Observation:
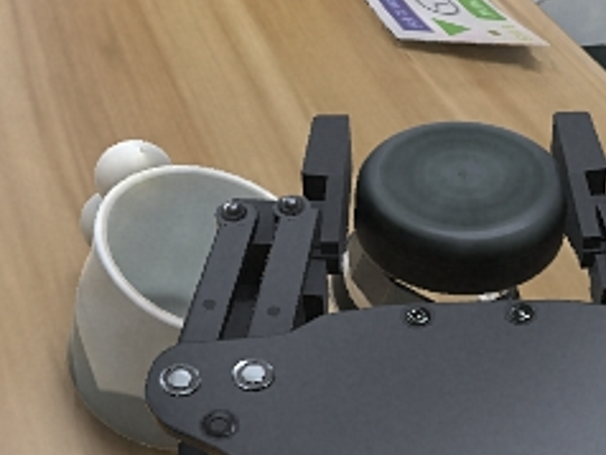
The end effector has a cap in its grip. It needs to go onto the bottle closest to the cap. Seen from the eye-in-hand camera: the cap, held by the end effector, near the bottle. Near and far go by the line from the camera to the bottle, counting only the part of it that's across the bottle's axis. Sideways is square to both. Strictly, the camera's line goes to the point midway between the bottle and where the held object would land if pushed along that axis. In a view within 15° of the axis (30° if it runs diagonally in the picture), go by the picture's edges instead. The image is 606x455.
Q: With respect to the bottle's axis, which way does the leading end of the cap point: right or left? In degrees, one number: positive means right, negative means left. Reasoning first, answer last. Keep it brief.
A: Leading end at [459, 223]
10 mm back along its center line: [463, 185]
If it were straight, that would be at [479, 188]
The difference has a component of 15.6 px left
At about 5.19 px/mm, that's 15.6 / 5.19 = 3.0 mm
Its upper end leans asin(3.0 / 10) = 17° that way, so its leading end points right
=> +17
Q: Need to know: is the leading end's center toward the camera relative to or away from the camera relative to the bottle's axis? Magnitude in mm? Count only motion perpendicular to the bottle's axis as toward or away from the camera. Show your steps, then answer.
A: Leading end at [459, 223], bottle at [443, 246]
Gap along the axis ≈ 8.7 mm
Pushed straight on, it lands at [443, 252]
Its miss has a component of 5.5 px toward the camera
Scale that way ≈ 3.11 px/mm
Offset = 5.5 / 3.11 = 1.8 mm
=> 1.8 mm toward
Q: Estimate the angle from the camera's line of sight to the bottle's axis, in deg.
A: 50
